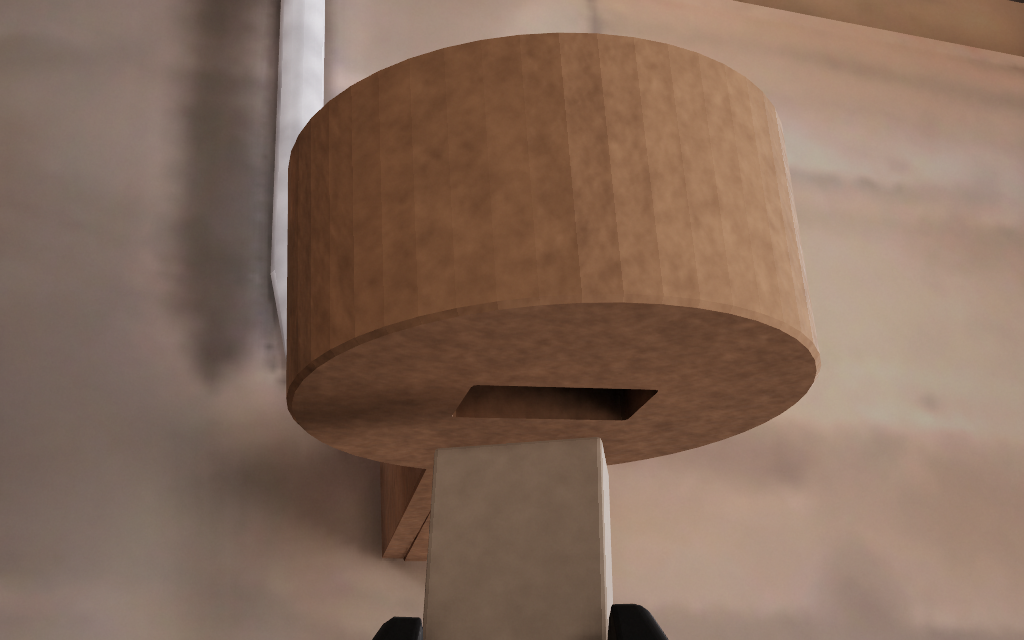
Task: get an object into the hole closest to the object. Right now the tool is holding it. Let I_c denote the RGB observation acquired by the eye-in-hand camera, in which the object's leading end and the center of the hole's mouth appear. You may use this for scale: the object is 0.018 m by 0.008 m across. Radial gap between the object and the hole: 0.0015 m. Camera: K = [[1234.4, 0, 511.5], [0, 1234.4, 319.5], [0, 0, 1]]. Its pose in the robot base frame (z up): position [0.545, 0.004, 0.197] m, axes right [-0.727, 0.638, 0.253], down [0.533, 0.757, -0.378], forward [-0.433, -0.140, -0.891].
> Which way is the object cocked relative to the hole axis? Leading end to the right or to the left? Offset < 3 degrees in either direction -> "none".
Right
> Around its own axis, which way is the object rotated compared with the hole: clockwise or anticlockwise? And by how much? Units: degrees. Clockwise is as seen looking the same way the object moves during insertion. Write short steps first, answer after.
Across its leading end, its midline runs from [441, 466] to [605, 454]
Matched to the hole, that would run from [441, 448] to [601, 472]
So it's rolled about 23° anticlockwise
=> Anticlockwise, 23 degrees
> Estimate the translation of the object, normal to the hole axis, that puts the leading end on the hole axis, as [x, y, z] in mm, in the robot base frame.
[-3.0, 2.3, 0.7]
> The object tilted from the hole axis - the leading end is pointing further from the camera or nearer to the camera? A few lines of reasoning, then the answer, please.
If it were straight, the object would be seen about 74° from end-on
It's seen about 58° from end-on
Its tail end leans 74 - 58 = 16° nearer to the camera, so its leading end points further from the camera
=> Further
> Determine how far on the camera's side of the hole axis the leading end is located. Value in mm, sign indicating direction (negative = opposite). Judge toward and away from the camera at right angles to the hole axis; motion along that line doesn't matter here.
0.5
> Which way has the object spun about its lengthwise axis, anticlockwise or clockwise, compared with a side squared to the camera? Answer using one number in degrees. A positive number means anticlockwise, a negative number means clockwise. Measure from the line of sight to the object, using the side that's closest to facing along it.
9
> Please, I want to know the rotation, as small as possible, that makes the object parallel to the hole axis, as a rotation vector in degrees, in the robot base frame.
[-12, 9, 9]
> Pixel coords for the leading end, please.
[522, 460]
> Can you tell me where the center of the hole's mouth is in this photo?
[553, 403]
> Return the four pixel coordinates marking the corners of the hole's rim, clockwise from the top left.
[472, 384], [660, 389], [626, 420], [450, 417]
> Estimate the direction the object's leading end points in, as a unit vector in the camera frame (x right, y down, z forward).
[0.02, -0.78, 0.62]
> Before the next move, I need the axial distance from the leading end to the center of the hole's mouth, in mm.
6.4 mm
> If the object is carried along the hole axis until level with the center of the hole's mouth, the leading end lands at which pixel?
[518, 404]
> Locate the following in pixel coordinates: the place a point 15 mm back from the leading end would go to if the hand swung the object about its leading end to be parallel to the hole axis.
[531, 600]
